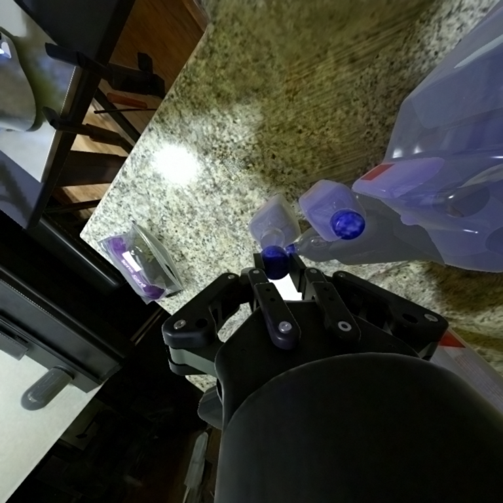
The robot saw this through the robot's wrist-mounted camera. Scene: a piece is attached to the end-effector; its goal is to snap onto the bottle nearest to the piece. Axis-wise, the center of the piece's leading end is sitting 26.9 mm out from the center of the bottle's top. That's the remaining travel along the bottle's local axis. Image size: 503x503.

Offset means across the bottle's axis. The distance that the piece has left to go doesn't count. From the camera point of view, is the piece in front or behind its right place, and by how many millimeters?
Behind, 5.2 mm
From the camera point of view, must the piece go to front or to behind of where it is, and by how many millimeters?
To front, 5.2 mm
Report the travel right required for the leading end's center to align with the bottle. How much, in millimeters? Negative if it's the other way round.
-3.6
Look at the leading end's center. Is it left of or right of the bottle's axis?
right
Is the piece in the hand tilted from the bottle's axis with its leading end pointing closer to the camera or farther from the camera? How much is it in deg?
farther, 3 degrees
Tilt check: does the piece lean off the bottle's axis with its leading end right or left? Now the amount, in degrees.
left, 11 degrees
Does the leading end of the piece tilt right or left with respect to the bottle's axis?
left
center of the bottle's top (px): (271, 244)
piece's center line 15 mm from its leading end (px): (275, 265)
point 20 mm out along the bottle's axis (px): (270, 251)
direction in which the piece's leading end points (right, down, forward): [-0.03, -0.39, 0.92]
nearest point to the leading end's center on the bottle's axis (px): (270, 254)
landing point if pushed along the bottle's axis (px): (274, 248)
